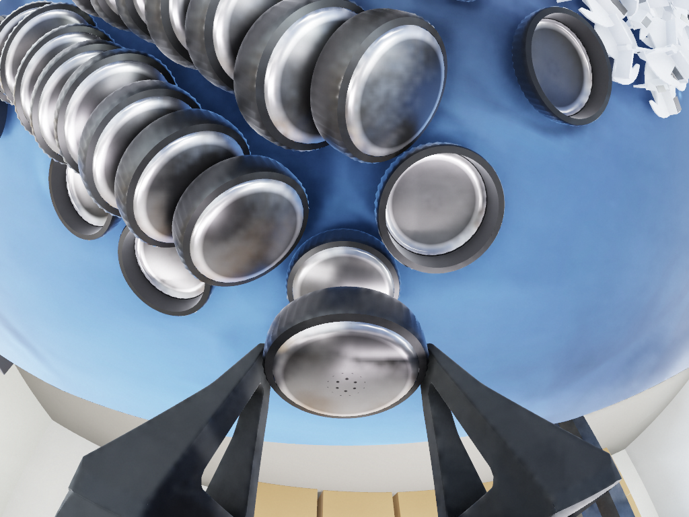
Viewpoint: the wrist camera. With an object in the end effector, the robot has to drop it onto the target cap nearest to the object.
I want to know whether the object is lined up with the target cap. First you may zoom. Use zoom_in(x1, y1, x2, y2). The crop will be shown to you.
zoom_in(260, 230, 470, 440)
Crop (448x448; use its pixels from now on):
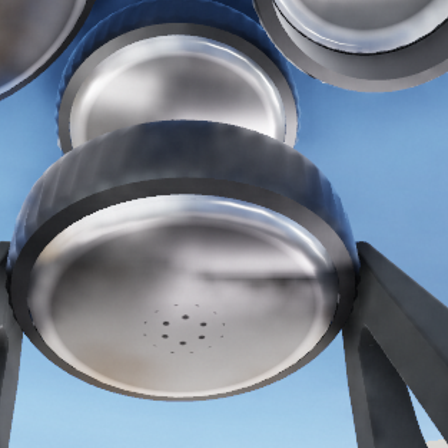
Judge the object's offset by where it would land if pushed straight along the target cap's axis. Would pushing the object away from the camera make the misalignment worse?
No
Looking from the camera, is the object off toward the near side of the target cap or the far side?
Near side
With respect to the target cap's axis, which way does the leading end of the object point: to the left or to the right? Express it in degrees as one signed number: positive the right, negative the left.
0
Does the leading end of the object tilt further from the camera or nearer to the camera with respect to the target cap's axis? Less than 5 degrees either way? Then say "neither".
neither
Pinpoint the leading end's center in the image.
[182, 256]
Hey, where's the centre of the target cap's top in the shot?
[178, 142]
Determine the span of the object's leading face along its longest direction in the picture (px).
330 px
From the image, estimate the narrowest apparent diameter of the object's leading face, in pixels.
236 px
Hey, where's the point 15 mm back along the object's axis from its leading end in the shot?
[183, 323]
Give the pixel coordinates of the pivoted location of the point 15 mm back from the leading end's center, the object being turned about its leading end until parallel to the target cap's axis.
[183, 322]
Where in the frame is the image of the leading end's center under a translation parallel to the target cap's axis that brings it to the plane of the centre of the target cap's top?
[179, 135]
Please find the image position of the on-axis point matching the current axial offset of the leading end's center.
[180, 263]
